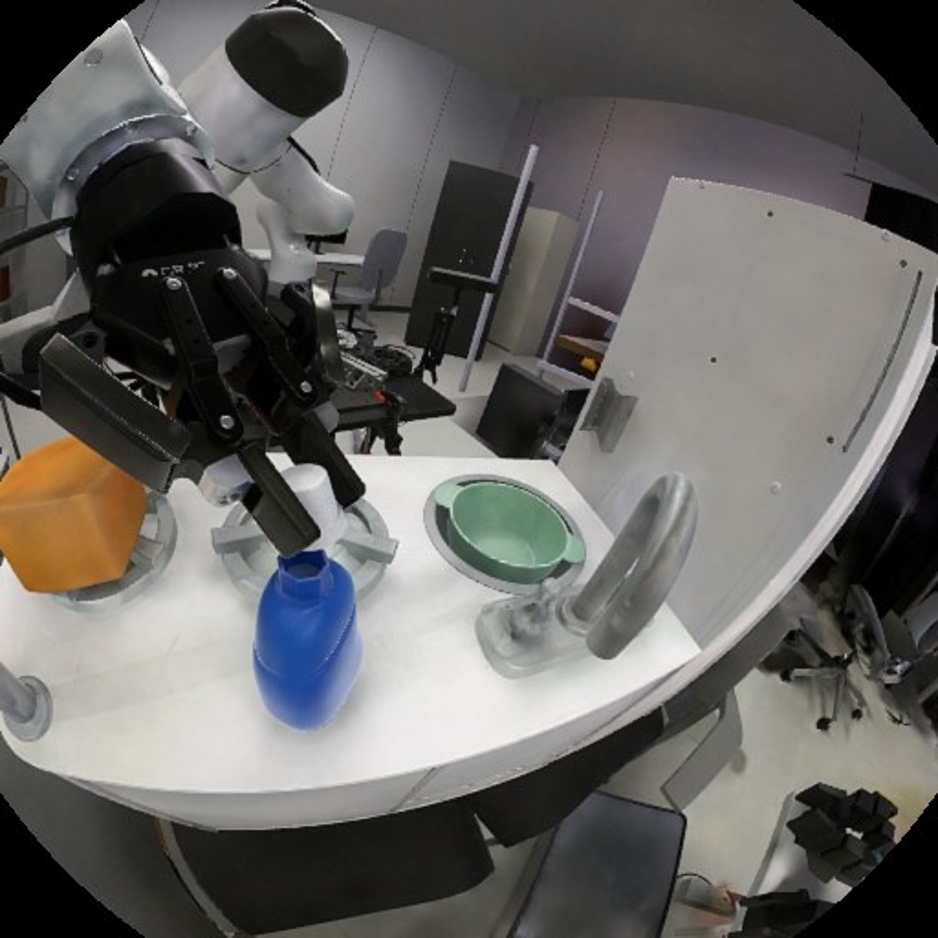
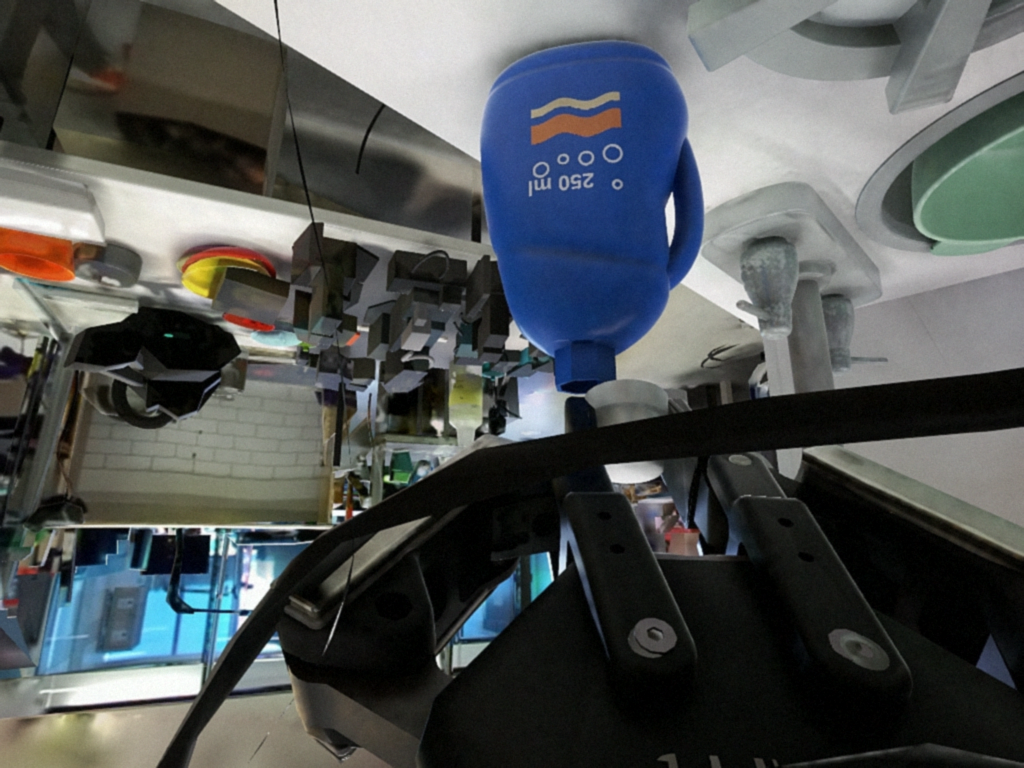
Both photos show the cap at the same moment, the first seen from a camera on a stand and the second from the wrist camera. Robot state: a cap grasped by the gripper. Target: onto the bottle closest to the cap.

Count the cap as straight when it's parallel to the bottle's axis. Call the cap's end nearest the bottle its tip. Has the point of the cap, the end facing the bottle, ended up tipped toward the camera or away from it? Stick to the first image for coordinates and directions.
Toward the camera

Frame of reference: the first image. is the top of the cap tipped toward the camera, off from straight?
no

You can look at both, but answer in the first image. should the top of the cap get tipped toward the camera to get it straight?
yes

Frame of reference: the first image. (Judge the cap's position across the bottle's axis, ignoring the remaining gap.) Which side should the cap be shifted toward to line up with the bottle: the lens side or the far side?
the lens side

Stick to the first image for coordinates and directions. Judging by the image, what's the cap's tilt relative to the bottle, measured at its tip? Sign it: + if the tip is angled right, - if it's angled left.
13.0°

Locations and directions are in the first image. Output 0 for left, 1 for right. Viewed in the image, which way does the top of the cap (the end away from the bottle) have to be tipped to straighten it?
1

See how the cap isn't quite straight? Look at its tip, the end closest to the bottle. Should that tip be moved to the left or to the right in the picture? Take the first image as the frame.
Left

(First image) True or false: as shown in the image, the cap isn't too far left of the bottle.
True

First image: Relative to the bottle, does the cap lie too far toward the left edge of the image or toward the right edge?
It lies too far toward the right edge.

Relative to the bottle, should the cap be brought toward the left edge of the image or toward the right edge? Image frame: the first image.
It should be brought toward the left edge.
